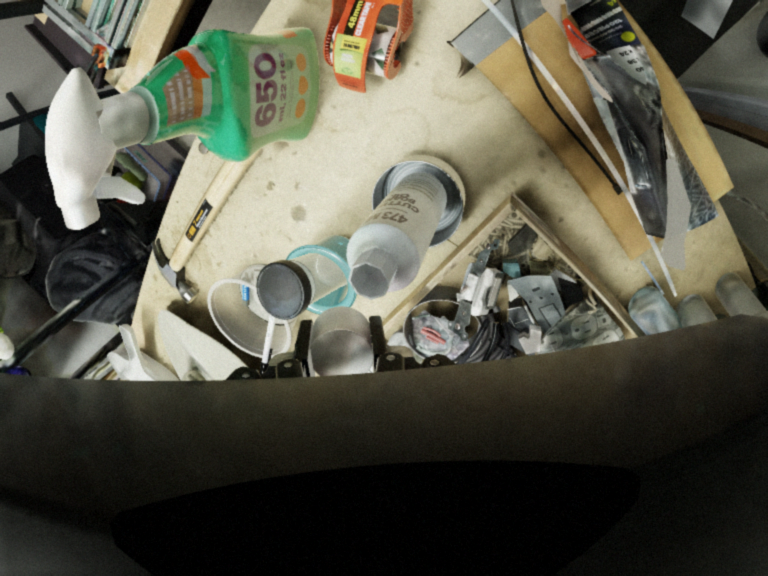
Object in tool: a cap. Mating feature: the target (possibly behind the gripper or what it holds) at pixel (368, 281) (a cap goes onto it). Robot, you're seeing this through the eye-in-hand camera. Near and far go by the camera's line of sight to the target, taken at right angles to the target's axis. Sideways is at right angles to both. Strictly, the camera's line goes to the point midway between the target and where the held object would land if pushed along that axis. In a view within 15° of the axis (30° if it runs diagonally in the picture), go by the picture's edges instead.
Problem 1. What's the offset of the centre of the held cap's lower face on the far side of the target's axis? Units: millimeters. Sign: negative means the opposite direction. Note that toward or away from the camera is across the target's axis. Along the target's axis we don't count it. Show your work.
Leading end at (341, 332), target at (368, 281)
Gap along the axis ≈ 38.9 mm
Pushed straight on, it lands at (364, 295)
Its miss has a component of 14.0 px further from the camera
Scale that way ≈ 1.29 px/mm
Offset = 14.0 / 1.29 = 10.9 mm
Answer: +10.9

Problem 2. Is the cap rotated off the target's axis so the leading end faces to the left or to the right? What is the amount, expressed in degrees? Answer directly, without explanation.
left, 14°

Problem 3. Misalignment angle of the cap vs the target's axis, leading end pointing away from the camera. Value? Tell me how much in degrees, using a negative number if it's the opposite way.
+18
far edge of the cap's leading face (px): (330, 354)
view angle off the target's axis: 36°
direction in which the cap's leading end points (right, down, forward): [-0.09, -0.39, 0.91]
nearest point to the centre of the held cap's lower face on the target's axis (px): (345, 317)
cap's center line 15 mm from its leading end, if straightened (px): (331, 349)
